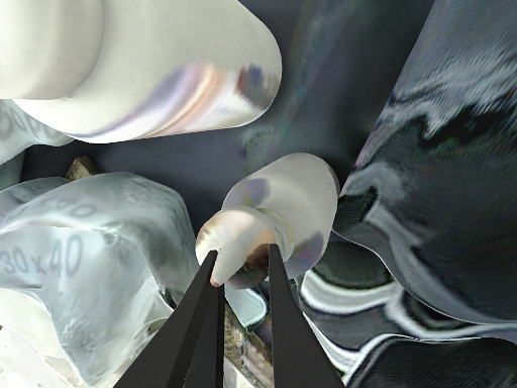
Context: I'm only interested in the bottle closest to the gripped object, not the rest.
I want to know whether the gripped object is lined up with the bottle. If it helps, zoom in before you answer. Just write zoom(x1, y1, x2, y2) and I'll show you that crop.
zoom(170, 160, 330, 320)
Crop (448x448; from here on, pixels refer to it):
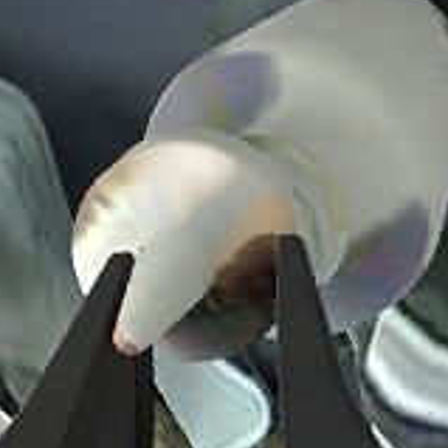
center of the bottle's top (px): (242, 243)
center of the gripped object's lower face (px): (199, 229)
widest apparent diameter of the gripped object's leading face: 211 px
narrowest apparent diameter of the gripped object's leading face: 194 px
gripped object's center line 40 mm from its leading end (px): (132, 335)
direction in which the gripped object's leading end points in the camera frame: [0.17, -0.21, 0.96]
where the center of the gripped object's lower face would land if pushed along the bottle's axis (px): (210, 217)
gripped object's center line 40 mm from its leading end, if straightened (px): (97, 341)
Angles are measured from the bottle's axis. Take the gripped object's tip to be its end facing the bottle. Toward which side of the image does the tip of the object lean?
Left
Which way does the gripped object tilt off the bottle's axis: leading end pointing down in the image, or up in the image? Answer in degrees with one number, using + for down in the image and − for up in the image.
2.0
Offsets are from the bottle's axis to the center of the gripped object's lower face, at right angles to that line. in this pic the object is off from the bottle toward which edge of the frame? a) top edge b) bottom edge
a
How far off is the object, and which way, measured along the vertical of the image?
4 mm toward the top
